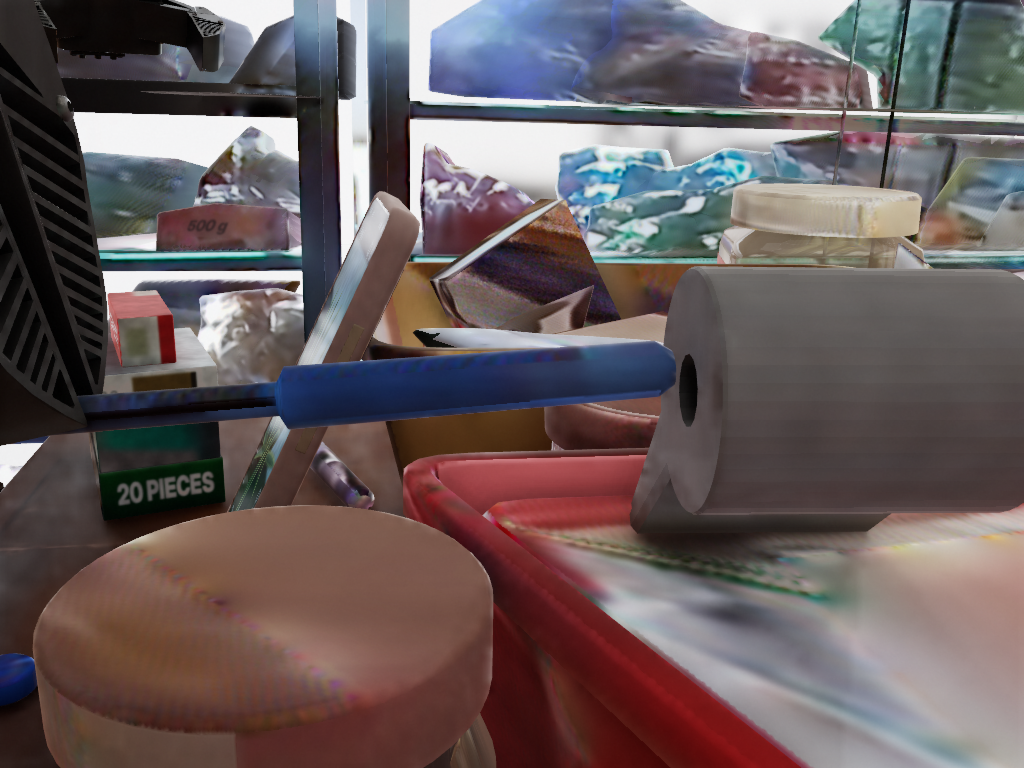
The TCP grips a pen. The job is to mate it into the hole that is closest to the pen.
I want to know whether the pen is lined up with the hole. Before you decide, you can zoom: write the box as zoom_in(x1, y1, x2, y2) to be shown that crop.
zoom_in(490, 260, 840, 610)
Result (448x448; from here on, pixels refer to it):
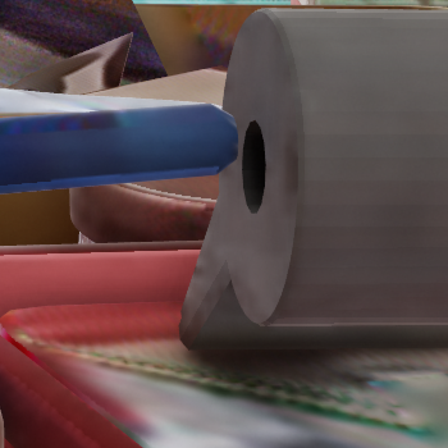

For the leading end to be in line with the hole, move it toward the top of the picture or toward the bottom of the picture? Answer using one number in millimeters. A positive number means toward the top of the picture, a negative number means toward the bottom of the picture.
-3.3

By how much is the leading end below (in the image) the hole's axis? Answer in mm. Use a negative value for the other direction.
-3.3

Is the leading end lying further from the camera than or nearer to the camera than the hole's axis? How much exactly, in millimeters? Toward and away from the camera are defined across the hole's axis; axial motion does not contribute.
8.3 mm nearer

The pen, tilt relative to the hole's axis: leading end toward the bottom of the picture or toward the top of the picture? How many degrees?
5° up
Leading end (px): (232, 137)
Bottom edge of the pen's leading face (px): (235, 169)
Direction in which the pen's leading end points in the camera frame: [1.00, -0.08, 0.06]
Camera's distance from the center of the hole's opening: 14.3 cm
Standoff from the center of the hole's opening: 4.4 mm
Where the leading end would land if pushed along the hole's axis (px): (272, 137)
